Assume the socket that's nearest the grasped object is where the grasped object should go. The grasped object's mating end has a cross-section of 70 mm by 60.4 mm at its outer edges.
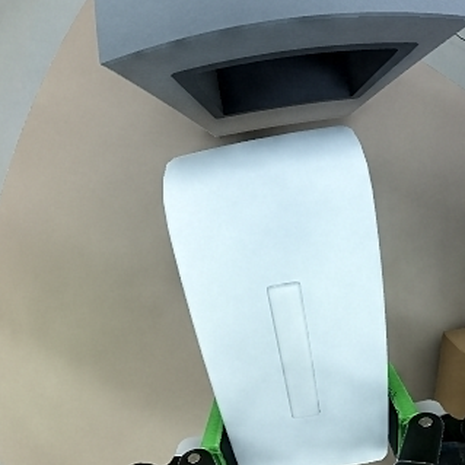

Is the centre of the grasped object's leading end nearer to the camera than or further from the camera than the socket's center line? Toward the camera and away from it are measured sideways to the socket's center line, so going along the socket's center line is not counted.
Nearer

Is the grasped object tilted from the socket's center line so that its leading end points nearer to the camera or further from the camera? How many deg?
Nearer, 1°

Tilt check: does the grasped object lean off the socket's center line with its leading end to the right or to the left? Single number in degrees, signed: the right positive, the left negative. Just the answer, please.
-1

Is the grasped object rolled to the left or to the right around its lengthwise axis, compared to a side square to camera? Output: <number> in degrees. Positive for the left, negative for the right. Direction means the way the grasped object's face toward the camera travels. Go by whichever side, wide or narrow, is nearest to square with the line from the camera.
+2
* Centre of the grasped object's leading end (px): (259,142)
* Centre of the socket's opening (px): (292,85)
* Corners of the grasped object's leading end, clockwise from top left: (164,158), (351,121), (330,134), (194,160)
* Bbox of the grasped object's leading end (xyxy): [164, 121, 351, 160]
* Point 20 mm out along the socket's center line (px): (300,133)

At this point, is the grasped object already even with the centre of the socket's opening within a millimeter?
No
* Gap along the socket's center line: 21.9 mm
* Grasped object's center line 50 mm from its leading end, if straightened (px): (281,272)
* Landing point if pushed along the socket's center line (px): (249,86)
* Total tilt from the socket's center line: 2°
